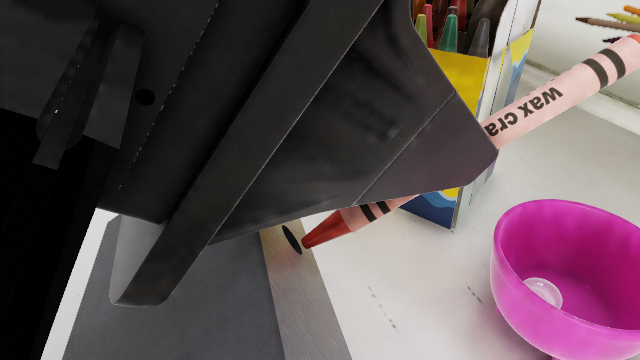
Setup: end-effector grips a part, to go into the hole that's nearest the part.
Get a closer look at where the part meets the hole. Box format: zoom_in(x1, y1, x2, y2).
zoom_in(220, 170, 360, 310)
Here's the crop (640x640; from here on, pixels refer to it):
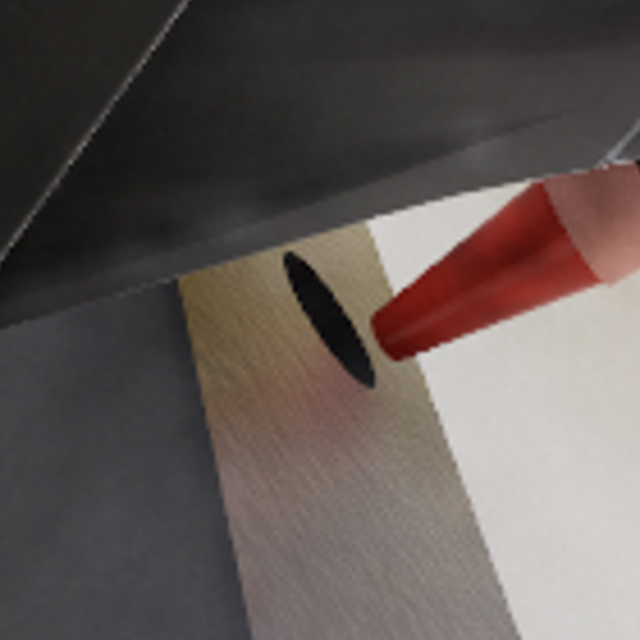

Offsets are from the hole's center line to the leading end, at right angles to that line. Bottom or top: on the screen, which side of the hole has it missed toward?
bottom

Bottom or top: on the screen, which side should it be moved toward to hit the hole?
top

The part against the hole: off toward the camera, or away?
away

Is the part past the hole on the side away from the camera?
Yes

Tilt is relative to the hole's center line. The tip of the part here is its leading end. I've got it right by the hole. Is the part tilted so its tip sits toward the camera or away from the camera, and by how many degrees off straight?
Tip away from the camera, 5°

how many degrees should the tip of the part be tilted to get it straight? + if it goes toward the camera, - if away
+5°

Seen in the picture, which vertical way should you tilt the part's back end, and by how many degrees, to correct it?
Up, 3°
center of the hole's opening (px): (330, 319)
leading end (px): (382, 340)
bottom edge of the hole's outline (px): (374, 387)
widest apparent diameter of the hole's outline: 162 px
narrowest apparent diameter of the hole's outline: 35 px
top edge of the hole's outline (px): (286, 251)
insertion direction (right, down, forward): [-0.83, 0.56, 0.08]
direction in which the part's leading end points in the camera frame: [-0.84, 0.52, 0.16]
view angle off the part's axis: 74°
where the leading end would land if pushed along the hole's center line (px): (363, 352)
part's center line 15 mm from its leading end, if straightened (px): (596, 197)
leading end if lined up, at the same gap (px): (348, 306)
